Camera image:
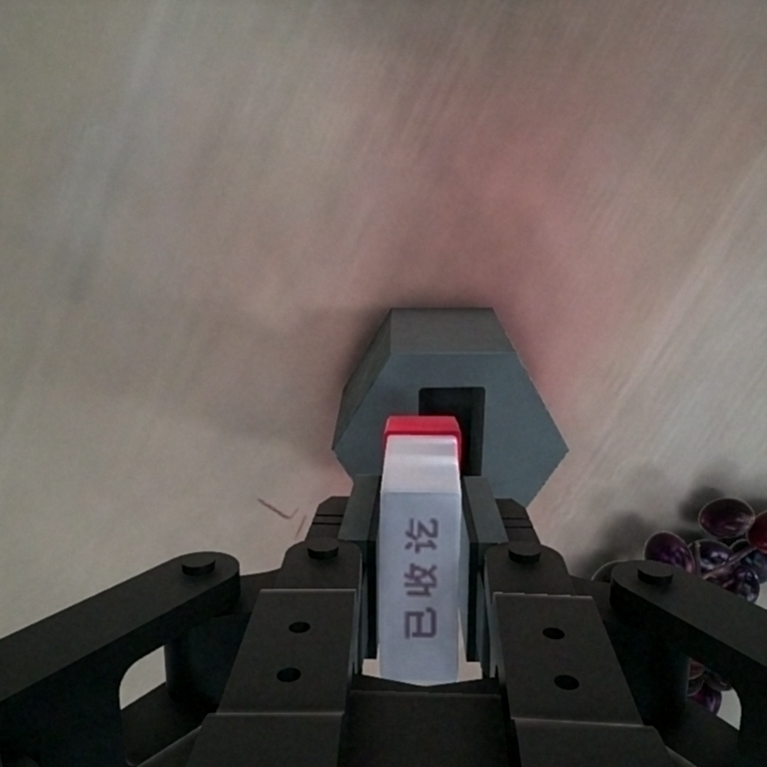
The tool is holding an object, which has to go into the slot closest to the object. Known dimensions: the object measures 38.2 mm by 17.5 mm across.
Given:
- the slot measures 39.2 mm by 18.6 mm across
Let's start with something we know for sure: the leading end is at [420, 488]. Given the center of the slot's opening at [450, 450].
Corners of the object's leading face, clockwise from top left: [387, 414], [456, 416], [452, 561], [385, 559]
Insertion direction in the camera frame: [0.01, -0.34, 0.94]
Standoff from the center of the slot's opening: 22.9 mm
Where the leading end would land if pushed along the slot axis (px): [417, 450]
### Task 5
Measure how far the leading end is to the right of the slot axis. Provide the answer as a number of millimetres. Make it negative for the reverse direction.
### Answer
-9.2
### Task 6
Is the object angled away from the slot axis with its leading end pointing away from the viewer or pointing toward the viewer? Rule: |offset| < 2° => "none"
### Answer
Away
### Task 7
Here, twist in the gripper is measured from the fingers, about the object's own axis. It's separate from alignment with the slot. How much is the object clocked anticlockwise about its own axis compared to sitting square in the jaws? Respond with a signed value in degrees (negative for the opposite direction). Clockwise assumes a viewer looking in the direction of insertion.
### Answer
-1
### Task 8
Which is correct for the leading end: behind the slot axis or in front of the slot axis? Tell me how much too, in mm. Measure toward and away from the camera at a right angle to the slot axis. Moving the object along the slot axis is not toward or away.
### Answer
1.4 mm in front
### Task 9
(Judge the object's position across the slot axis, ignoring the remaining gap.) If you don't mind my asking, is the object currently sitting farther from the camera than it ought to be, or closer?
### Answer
closer
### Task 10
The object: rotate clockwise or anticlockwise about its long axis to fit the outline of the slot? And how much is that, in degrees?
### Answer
1° anticlockwise
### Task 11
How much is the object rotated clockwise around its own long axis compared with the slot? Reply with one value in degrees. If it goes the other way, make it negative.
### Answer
1
